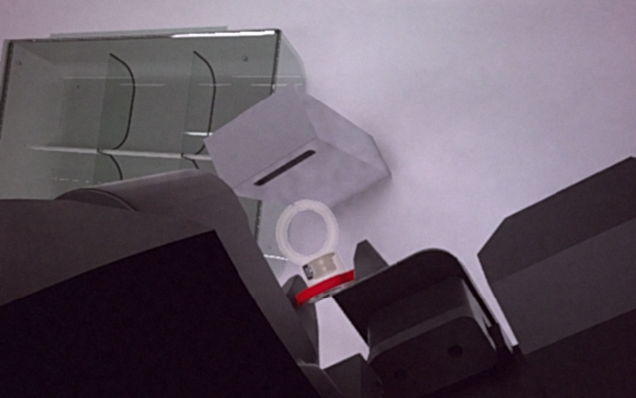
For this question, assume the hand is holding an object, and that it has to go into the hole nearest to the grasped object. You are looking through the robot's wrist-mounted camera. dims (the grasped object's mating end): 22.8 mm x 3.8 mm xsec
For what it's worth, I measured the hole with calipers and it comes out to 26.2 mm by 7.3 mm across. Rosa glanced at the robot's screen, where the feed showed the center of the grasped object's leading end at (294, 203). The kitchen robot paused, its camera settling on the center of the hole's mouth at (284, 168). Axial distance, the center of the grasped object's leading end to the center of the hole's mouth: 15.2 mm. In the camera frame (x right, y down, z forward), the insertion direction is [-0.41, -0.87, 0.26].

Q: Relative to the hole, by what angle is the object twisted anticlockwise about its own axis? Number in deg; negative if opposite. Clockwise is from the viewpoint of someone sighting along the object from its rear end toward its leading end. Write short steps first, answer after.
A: Across its leading end, its midline runs from (280, 211) to (307, 196)
Matched to the hole, that would run from (280, 211) to (307, 196)
So it's rolled about 0°
=> 0
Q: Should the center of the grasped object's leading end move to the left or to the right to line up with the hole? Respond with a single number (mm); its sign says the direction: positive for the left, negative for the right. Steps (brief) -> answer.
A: Leading end at (294, 203), hole at (284, 168)
Gap along the axis ≈ 15.2 mm
Pushed straight in, it lands at (277, 167)
Its miss has a component of 6.2 px to the left
Scale that way ≈ 2.73 px/mm
Offset = 6.2 / 2.73 = 2.3 mm
=> -2.3
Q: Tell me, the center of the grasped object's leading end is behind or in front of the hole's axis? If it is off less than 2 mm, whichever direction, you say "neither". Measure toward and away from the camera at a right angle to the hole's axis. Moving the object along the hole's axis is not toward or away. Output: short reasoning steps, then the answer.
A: Leading end at (294, 203), hole at (284, 168)
Gap along the axis ≈ 15.2 mm
Pushed straight in, it lands at (277, 167)
Its miss has a component of 4.4 px toward the viewer
Scale that way ≈ 0.9 px/mm
Offset = 4.4 / 0.9 = 4.9 mm
=> in front
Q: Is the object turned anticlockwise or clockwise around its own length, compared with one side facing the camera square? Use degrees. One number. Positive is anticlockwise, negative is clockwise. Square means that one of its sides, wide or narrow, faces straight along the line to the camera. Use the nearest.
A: +20
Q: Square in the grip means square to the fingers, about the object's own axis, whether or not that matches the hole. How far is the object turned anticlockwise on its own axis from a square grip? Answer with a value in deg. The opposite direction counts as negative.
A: +1
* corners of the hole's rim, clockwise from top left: (251, 184), (309, 149), (317, 152), (260, 186)
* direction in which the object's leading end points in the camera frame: [-0.41, -0.88, 0.26]
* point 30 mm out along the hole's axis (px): (318, 240)
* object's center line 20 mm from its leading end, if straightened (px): (317, 254)
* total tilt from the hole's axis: 0 deg
